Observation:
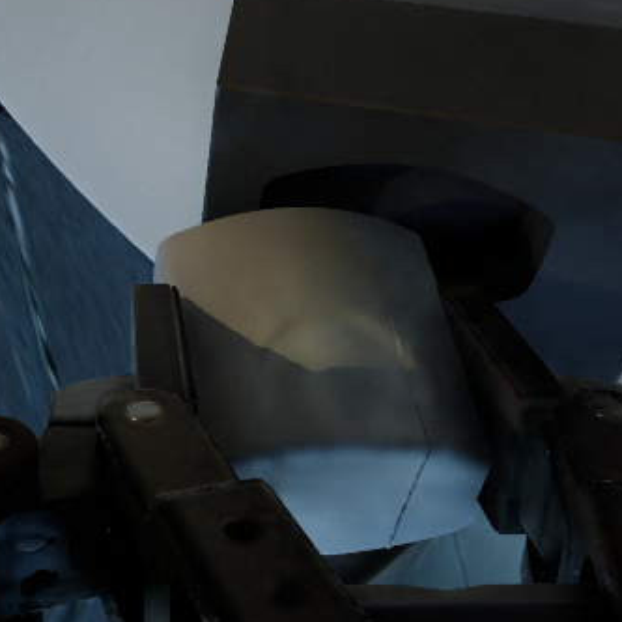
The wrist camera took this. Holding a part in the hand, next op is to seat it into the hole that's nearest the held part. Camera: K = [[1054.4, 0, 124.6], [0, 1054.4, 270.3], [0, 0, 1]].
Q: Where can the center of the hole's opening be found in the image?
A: (397, 240)
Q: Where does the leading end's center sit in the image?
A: (285, 271)
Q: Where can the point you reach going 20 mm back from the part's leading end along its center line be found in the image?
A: (303, 363)
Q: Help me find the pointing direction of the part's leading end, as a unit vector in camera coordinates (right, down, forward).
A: [-0.04, -0.72, 0.69]
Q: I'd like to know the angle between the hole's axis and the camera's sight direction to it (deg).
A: 45 deg
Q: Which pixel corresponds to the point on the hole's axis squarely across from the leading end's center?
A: (396, 265)
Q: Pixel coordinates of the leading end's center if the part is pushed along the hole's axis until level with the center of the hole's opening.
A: (288, 246)
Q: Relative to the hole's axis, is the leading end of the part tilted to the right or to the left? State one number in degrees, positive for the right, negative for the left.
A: -13
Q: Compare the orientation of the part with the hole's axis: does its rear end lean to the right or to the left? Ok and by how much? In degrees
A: right, 13 deg
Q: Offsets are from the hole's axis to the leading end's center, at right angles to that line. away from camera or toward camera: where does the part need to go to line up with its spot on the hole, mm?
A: toward camera, 3.1 mm
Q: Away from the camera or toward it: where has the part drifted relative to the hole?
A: Away from it
